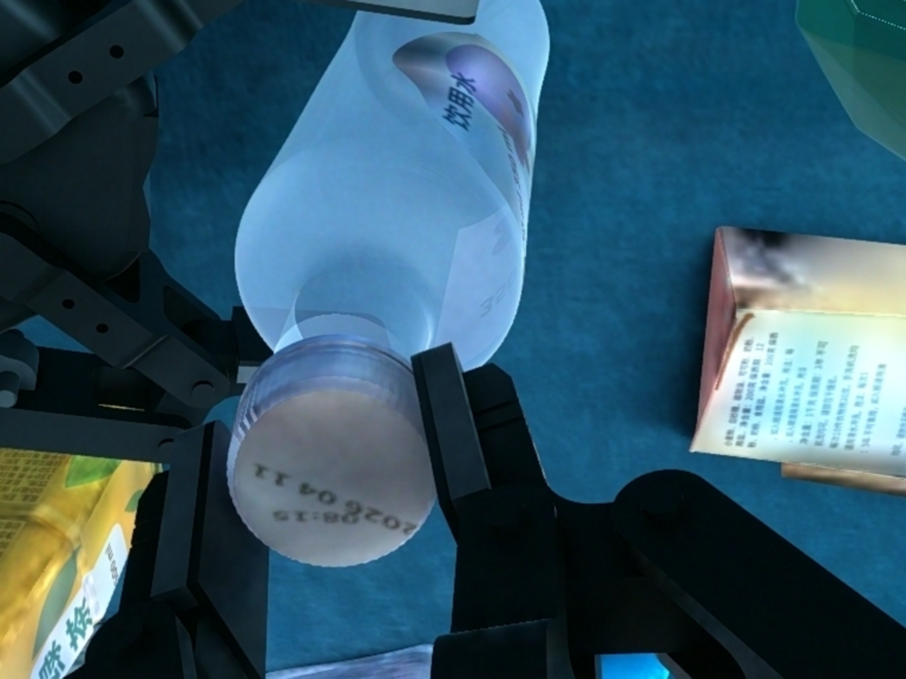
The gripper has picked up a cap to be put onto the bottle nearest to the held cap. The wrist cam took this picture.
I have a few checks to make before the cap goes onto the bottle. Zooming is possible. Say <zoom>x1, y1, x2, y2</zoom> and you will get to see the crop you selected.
<zoom>200, 220, 500, 520</zoom>
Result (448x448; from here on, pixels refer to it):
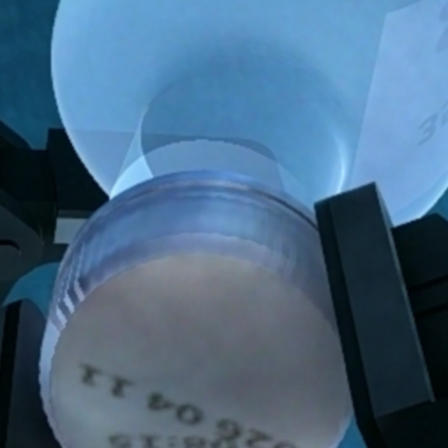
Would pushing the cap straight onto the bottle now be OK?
Not yet. Swing the cap's tail end 5 degrees left and 15 degrees to the far side, pivoting on its leading end. Shift the cap 1.7 mm left and 3.7 mm to the near side. Then guide it straight on.
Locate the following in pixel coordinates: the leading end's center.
(205,311)
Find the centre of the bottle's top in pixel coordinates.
(215,235)
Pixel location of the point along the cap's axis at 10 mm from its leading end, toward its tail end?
(201,351)
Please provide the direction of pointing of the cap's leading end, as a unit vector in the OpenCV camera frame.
[-0.06, -0.34, 0.94]
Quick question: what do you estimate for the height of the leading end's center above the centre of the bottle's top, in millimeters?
8.7 mm
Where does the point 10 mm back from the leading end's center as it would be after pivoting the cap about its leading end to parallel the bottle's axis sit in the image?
(186,369)
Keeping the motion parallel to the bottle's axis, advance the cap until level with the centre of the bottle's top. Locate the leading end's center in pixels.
(220,264)
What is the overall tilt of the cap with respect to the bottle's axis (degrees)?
16 degrees
